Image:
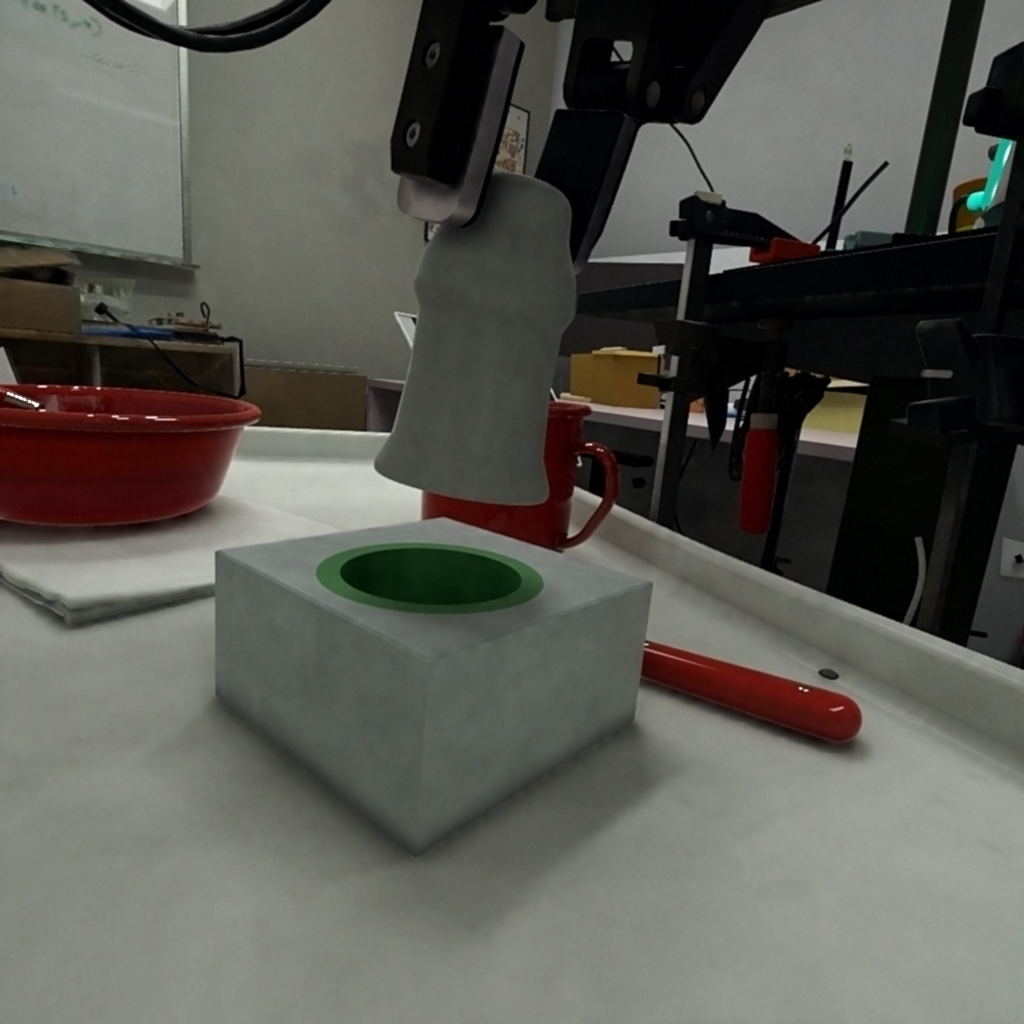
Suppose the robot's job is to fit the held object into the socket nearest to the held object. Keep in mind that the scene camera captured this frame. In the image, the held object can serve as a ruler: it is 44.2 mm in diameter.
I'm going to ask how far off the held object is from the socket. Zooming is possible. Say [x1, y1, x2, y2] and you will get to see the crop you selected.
[160, 30, 770, 640]
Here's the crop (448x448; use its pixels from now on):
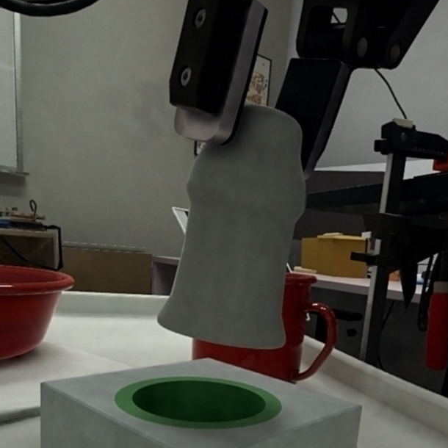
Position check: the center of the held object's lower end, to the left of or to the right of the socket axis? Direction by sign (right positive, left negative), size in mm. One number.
6
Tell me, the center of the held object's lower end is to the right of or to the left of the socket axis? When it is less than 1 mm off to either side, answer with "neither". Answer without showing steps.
Right
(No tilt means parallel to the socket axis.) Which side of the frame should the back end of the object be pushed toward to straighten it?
Left
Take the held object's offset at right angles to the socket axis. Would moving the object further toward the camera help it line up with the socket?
No
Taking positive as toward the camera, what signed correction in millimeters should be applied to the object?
-3 mm
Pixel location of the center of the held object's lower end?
(221, 333)
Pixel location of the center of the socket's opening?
(200, 398)
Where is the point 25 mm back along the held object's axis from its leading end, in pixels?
(234, 260)
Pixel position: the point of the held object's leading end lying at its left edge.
(156, 321)
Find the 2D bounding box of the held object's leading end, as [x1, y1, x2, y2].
[156, 319, 284, 349]
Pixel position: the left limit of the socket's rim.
(132, 394)
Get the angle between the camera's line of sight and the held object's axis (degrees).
80.9
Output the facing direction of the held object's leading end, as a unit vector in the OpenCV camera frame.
[-0.19, 0.96, 0.19]
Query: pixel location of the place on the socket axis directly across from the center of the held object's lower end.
(204, 330)
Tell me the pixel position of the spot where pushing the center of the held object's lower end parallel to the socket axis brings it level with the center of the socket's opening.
(216, 402)
